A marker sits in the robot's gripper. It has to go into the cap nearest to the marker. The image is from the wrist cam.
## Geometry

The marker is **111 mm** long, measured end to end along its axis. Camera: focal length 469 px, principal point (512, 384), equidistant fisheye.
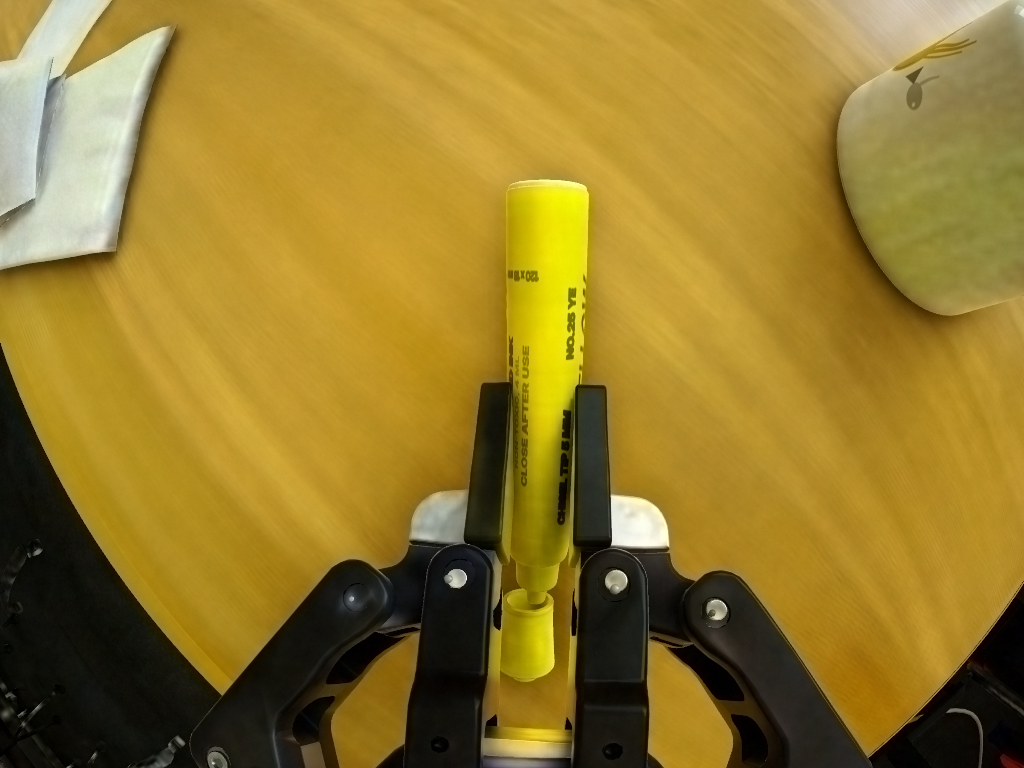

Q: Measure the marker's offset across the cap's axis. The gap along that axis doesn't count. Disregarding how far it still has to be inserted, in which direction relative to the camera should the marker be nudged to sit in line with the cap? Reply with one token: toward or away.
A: away
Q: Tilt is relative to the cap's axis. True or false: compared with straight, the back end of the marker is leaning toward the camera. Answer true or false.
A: true
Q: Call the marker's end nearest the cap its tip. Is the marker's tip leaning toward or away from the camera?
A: It's leaning away from the camera.
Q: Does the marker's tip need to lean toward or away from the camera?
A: It needs to lean toward the camera.
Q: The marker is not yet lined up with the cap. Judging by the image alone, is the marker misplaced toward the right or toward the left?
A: Toward the right
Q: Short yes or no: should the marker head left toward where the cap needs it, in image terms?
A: Yes
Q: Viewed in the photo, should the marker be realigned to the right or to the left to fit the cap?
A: Left
